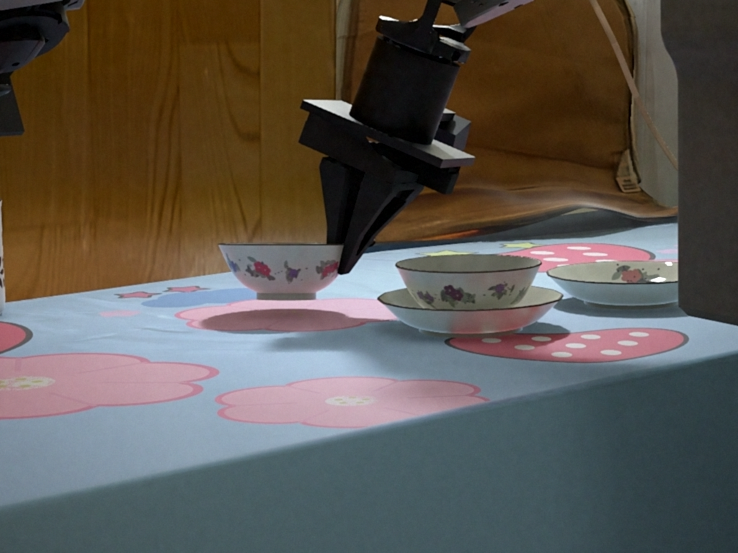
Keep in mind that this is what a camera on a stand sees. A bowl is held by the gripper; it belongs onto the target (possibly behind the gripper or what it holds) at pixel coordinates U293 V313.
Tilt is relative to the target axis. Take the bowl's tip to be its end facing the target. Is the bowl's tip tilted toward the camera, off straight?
Yes.
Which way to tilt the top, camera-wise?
Toward the camera.
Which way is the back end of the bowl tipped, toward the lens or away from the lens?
Away from the lens
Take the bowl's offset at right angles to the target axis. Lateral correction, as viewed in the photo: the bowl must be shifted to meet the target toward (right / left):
Right
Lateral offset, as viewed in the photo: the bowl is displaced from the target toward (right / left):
Left
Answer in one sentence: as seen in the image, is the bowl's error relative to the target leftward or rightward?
Its error is leftward.
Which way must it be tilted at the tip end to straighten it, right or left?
right
